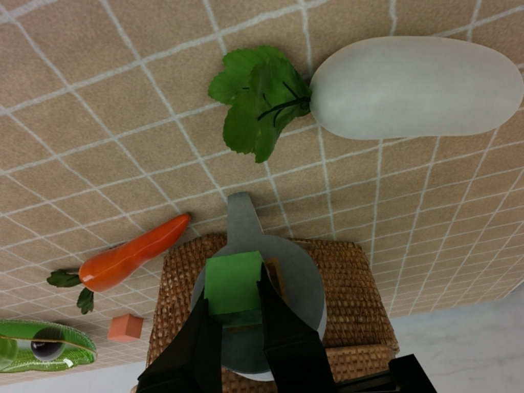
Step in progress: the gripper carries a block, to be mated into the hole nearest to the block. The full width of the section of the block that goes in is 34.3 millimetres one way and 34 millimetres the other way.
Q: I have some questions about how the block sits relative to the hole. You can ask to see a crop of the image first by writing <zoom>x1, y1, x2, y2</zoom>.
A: <zoom>180, 233, 340, 393</zoom>
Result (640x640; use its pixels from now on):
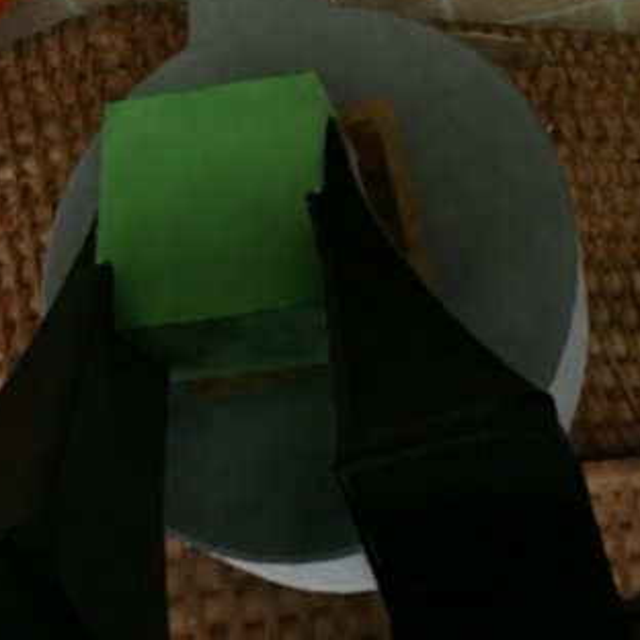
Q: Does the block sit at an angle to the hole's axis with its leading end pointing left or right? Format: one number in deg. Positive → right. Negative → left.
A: -1
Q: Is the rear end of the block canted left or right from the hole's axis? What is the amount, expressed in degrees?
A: right, 1 deg
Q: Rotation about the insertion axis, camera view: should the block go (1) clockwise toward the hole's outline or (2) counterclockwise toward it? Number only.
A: 2
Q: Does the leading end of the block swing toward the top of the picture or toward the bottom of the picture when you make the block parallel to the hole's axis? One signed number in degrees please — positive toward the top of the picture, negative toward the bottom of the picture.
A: -2
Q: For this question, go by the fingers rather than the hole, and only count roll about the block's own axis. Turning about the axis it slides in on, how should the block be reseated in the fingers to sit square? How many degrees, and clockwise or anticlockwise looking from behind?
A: 7 degrees anticlockwise
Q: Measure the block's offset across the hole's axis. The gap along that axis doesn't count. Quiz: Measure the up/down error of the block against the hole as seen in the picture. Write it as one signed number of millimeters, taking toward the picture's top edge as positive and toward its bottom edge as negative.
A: -4.1 mm
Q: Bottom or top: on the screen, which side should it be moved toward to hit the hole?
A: top
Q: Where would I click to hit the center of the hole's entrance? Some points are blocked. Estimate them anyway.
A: [297, 239]
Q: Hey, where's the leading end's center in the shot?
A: [268, 263]
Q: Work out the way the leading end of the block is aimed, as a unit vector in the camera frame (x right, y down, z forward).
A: [0.21, 0.60, 0.78]
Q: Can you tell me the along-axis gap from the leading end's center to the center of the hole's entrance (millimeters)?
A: 1.0 mm
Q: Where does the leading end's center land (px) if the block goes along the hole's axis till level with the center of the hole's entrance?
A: [270, 265]
